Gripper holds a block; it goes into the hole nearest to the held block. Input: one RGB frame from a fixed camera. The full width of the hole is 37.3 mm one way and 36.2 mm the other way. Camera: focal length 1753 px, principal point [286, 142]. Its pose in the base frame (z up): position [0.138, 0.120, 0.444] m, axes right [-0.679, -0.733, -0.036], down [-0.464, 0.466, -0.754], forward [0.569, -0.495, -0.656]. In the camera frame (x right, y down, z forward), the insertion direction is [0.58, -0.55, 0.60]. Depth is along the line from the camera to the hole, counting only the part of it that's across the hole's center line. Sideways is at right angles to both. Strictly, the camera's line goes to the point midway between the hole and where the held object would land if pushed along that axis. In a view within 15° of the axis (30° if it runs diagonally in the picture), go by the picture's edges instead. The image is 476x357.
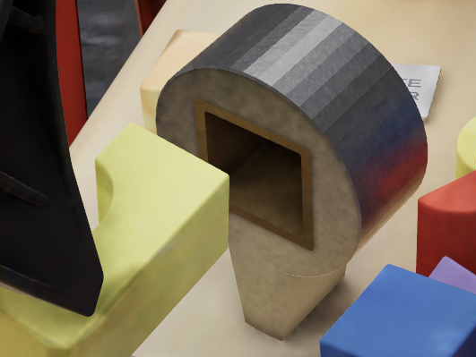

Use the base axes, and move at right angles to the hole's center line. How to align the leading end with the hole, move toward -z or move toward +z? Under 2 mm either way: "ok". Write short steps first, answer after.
Move toward the bottom of the picture ≈ 13.1 mm, along [-0.80, -0.16, -0.58]
Move away from the viewer ≈ 8.3 mm, along [0.57, 0.12, -0.81]
z: 13.1 × -0.58 + 8.3 × -0.81 = -14.3 mm
Answer: -z

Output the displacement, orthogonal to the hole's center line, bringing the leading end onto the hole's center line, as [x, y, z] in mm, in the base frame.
[-5.6, -1.1, -14.4]

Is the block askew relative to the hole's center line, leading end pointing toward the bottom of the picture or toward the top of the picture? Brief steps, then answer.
Leading end at [181, 184]
50 mm back along its center line: [77, 292]
If it were straight, that would be at [72, 283]
The difference has a component of 10.3 px toward the bottom of the picture
At about 3.5 px/mm, that's 10.3 / 3.5 = 2.9 mm
Its tail end leans asin(2.9 / 50) = 3° that way, so its leading end points toward the top of the picture
Answer: Up

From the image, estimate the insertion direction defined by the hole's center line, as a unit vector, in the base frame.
[0.20, -0.98, 0.00]

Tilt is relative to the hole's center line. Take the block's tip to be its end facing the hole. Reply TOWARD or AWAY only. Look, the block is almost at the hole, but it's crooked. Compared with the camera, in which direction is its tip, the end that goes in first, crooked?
TOWARD

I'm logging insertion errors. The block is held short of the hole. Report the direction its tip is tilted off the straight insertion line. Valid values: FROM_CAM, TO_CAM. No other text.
TO_CAM

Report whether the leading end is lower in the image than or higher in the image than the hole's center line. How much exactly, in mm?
13.1 mm higher

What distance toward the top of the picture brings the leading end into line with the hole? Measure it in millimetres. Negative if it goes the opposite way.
-13.1

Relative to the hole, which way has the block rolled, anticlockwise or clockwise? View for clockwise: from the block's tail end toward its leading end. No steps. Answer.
Clockwise

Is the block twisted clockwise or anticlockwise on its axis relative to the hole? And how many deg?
7° clockwise

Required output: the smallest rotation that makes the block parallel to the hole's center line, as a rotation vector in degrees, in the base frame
[3, 1, -2]

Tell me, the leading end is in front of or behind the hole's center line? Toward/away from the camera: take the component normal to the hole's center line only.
In front

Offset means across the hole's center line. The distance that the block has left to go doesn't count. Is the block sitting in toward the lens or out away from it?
in

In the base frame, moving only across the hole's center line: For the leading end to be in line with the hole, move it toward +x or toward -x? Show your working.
Move toward the bottom of the picture ≈ 13.1 mm, along [-0.80, -0.16, -0.58]
Move away from the viewer ≈ 8.3 mm, along [0.57, 0.12, -0.81]
x: 13.1 × -0.8 + 8.3 × 0.57 = -5.7 mm
Answer: -x

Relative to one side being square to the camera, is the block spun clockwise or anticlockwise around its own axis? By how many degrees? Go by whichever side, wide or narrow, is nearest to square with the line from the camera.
27° anticlockwise
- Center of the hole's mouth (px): [254, 175]
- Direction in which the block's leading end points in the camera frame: [0.56, -0.60, 0.57]
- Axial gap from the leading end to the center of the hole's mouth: 28.1 mm
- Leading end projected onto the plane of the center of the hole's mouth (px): [237, 134]
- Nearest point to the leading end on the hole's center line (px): [199, 226]
